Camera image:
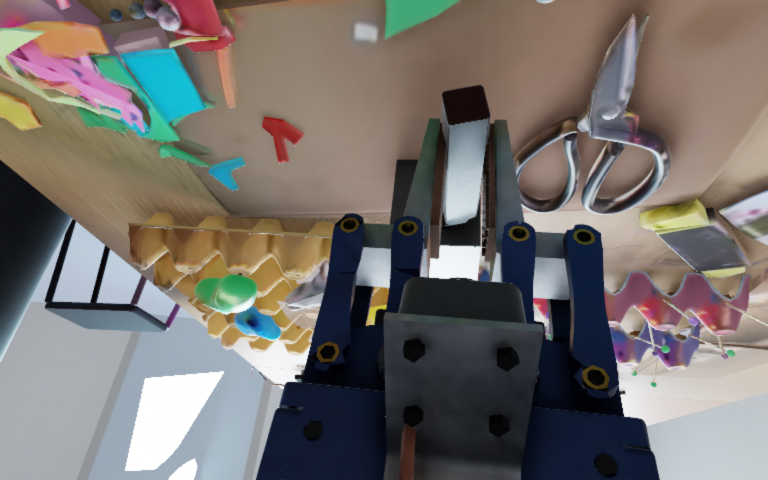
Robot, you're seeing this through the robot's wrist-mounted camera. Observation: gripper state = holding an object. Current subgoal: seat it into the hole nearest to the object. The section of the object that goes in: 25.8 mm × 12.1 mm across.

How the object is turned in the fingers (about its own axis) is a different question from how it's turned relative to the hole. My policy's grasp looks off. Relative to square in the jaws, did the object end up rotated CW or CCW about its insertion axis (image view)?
CCW

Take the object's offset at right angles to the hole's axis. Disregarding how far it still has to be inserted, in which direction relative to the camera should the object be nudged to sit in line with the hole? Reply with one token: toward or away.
away

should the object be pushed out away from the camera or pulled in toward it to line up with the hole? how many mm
pushed out away from the camera, 1.5 mm

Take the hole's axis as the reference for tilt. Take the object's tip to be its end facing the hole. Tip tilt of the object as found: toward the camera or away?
As found, the tip is tilted 17° away from the camera.

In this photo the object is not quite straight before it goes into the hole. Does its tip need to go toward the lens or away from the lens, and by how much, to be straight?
Toward the lens, 17°

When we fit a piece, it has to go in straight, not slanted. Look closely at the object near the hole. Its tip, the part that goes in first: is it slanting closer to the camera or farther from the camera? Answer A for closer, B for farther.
B

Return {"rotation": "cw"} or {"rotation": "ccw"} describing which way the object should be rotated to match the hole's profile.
{"rotation": "cw"}

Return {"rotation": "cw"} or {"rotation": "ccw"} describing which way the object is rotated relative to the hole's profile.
{"rotation": "ccw"}

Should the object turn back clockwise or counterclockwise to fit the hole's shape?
clockwise

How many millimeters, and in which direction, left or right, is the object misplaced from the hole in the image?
15.3 mm, right

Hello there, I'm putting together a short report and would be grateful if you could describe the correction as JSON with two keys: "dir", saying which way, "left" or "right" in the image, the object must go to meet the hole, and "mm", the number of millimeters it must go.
{"dir": "left", "mm": 15.3}

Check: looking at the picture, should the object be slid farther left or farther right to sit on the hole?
Farther left
